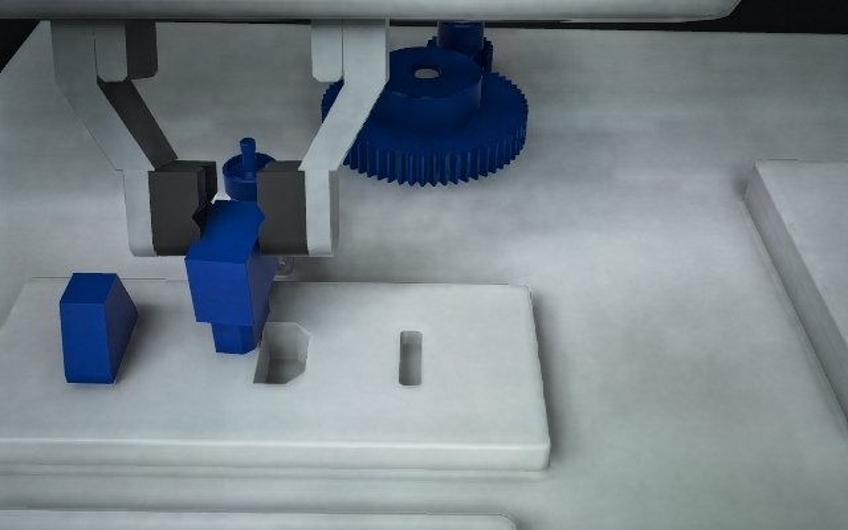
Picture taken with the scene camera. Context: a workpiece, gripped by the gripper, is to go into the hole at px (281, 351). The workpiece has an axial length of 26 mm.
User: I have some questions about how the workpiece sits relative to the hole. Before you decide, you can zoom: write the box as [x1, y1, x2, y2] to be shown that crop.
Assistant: [110, 190, 380, 460]
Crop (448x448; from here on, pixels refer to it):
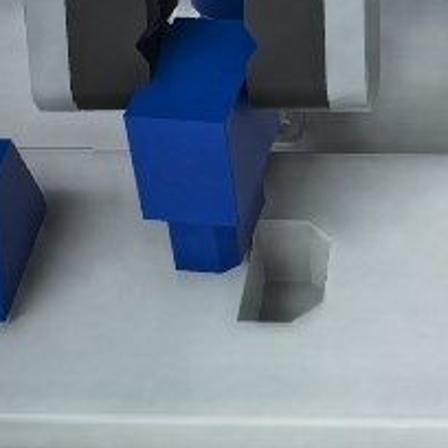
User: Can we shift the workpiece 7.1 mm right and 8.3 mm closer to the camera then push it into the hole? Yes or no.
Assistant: Yes. It's already straight, so go ahead.
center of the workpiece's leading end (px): (223, 229)
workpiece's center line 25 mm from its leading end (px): (200, 75)
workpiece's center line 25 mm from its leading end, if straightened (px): (203, 76)
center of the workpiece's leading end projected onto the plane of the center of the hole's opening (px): (224, 232)
